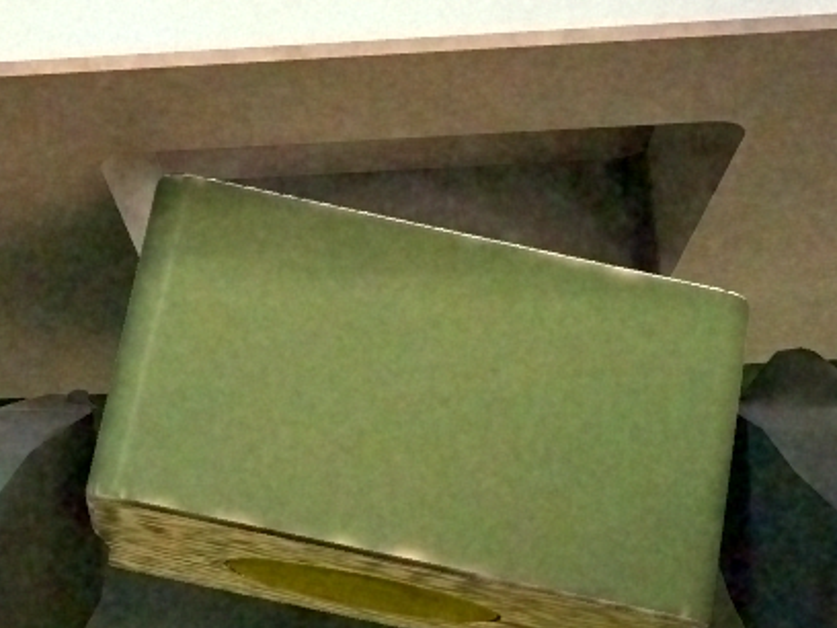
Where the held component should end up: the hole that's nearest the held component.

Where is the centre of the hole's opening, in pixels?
(415, 236)
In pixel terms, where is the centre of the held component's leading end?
(416, 303)
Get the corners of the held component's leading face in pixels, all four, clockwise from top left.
(159, 163), (765, 293), (610, 409), (154, 311)
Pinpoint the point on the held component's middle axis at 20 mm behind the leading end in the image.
(364, 582)
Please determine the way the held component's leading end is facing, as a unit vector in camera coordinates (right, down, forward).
[0.20, -0.94, 0.28]
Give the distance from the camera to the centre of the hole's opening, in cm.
12.9 cm
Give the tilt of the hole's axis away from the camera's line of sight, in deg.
72°
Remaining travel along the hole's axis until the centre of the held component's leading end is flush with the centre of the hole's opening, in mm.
5 mm
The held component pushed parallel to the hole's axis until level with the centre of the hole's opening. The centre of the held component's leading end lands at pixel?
(412, 236)
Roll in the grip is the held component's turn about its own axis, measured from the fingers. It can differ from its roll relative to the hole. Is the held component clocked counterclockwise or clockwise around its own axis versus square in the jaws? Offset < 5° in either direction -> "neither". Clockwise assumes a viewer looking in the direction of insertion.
Clockwise
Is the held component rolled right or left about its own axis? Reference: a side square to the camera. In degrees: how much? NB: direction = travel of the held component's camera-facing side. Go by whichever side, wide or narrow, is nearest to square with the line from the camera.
Right, 6°
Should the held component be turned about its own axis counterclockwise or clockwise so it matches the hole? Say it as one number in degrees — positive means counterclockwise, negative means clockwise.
8
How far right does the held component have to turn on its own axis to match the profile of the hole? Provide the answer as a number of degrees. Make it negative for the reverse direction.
-8
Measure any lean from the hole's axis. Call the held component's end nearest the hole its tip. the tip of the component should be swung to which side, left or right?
left
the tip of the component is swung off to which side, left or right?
right
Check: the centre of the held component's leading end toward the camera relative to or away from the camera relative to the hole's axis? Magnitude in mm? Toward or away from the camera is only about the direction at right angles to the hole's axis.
0 mm
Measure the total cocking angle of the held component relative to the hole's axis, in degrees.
14°
